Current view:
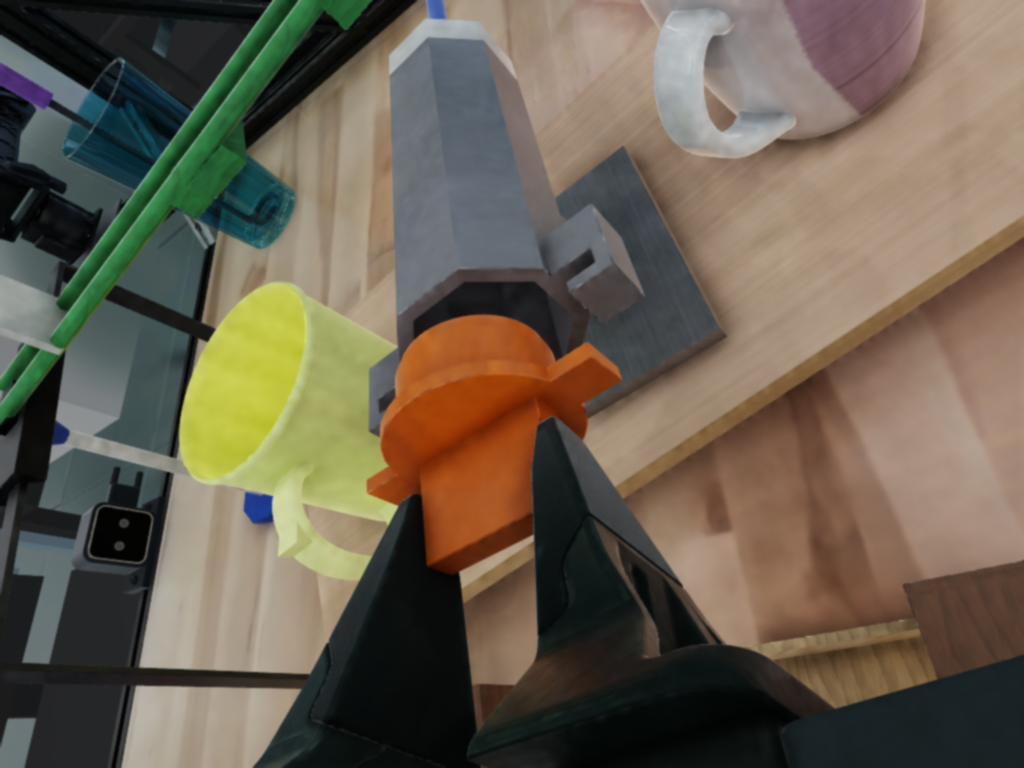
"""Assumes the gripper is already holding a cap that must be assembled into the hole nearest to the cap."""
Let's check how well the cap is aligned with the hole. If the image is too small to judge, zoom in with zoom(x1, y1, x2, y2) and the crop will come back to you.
zoom(200, 190, 640, 630)
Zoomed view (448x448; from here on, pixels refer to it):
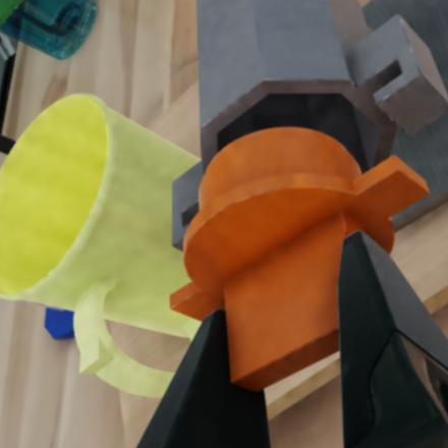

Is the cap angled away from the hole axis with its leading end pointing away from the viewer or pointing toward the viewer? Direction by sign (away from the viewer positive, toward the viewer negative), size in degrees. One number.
-2.9

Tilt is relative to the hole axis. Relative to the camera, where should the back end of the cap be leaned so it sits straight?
Toward the camera

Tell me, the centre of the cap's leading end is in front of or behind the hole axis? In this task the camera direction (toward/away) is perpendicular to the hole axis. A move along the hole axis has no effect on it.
In front

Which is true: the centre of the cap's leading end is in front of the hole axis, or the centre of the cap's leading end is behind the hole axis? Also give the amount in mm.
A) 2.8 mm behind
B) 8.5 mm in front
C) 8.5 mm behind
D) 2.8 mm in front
D

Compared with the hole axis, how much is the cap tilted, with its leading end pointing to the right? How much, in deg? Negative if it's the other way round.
-0.8
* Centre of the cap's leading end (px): (279, 179)
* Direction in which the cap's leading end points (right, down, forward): [-0.15, -0.77, 0.62]
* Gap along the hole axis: 9.7 mm
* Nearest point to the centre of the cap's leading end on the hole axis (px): (303, 184)
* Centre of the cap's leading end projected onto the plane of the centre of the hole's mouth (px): (275, 151)
